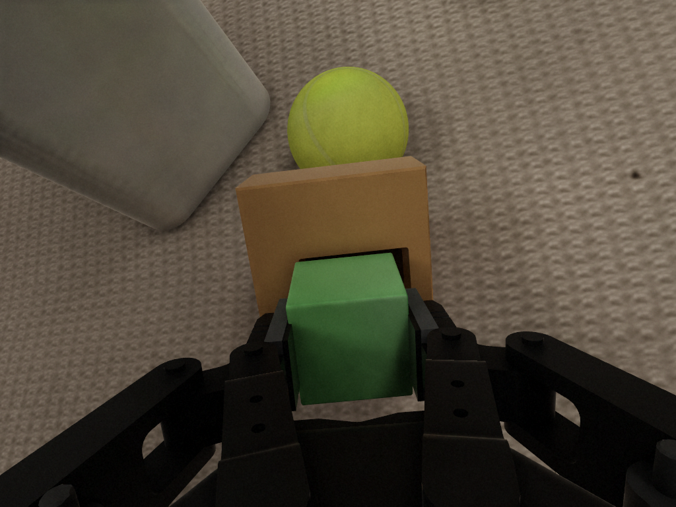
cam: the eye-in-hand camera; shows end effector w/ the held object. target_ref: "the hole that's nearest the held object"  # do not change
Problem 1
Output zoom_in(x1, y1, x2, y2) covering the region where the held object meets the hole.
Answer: zoom_in(220, 150, 500, 430)
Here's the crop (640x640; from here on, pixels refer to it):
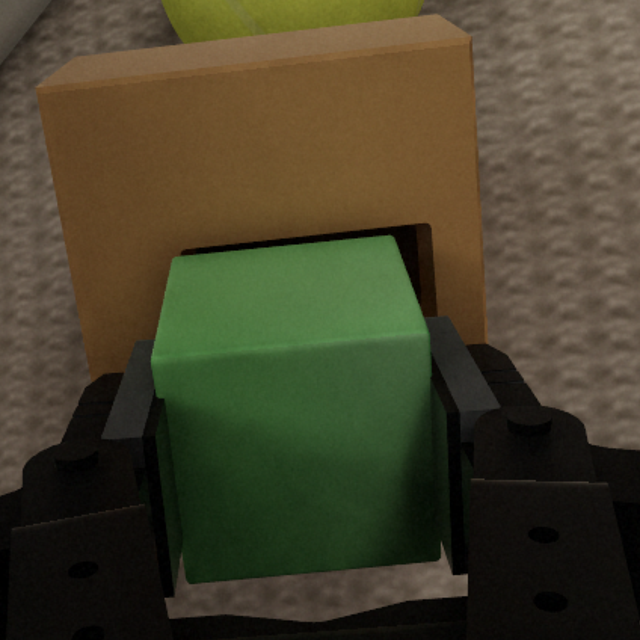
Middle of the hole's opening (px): [317, 350]
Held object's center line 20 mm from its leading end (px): [297, 405]
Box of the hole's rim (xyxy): [179, 222, 446, 469]
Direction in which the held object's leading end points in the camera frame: [-0.01, -0.35, 0.94]
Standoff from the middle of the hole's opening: 1.4 mm
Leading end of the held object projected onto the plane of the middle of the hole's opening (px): [292, 340]

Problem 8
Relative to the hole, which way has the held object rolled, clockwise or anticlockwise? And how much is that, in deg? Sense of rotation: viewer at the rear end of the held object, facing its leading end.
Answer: 1° clockwise

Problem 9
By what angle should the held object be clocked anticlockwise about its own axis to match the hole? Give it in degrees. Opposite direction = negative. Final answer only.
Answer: +1

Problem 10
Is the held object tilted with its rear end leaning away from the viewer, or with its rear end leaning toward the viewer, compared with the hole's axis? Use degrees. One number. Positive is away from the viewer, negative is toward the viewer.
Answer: +2

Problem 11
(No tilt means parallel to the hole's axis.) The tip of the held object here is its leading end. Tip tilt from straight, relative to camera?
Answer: 2° toward the camera.

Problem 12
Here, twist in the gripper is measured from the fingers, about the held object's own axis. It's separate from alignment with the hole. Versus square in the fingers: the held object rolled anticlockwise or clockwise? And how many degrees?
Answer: 1° anticlockwise

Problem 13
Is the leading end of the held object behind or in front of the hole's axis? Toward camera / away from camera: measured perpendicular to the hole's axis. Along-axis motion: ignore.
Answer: In front
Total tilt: 2°
